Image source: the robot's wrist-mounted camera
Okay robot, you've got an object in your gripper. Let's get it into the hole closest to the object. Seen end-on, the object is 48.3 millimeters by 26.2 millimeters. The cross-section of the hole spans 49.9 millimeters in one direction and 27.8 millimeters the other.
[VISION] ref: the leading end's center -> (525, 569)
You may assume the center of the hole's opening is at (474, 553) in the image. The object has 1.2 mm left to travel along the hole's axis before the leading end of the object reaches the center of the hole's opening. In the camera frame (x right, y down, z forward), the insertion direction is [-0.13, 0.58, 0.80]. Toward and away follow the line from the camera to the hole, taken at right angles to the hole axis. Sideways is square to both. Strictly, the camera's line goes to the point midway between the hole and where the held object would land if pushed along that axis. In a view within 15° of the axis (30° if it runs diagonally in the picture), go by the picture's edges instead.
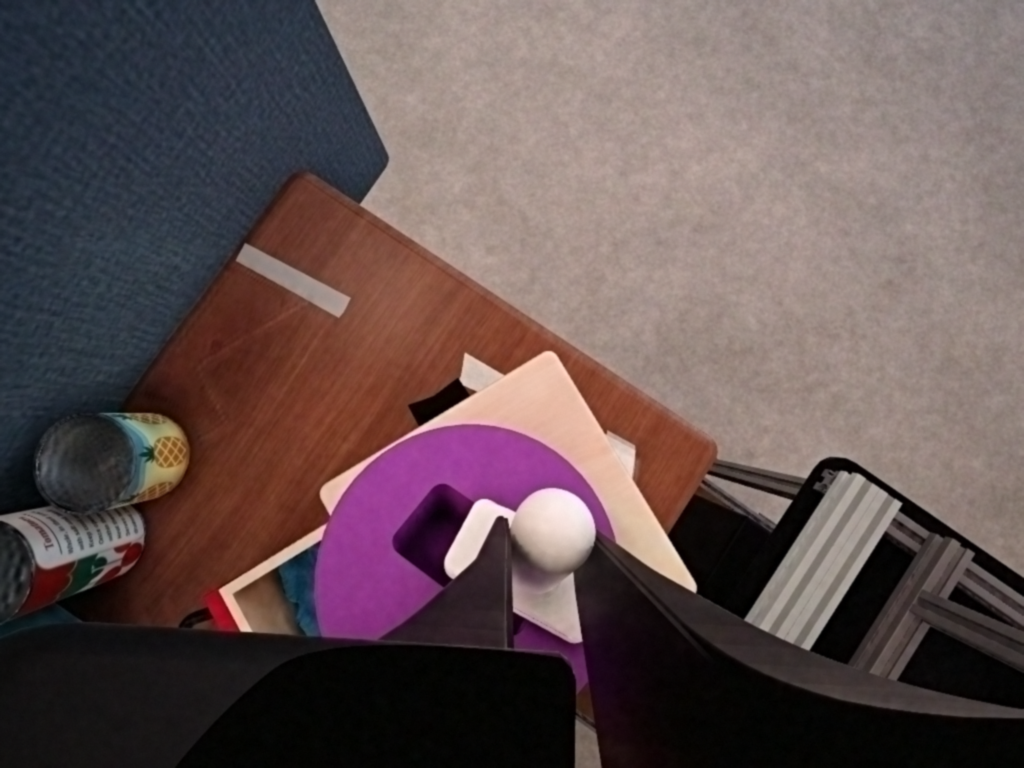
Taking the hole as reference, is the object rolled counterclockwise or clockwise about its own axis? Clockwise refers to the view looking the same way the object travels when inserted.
counterclockwise
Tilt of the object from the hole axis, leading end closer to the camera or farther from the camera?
farther
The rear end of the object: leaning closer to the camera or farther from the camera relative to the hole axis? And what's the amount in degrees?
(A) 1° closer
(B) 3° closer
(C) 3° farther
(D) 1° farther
B
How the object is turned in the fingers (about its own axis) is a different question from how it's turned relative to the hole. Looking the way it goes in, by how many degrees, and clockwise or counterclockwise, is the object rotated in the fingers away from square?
It's rotated 22° clockwise away from square.
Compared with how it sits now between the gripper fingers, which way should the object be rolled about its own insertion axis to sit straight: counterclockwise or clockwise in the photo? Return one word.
counterclockwise
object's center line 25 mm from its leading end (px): (539, 550)
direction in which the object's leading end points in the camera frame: [-0.12, 0.54, 0.83]
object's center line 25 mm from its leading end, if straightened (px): (539, 546)
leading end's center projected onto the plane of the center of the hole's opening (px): (525, 570)
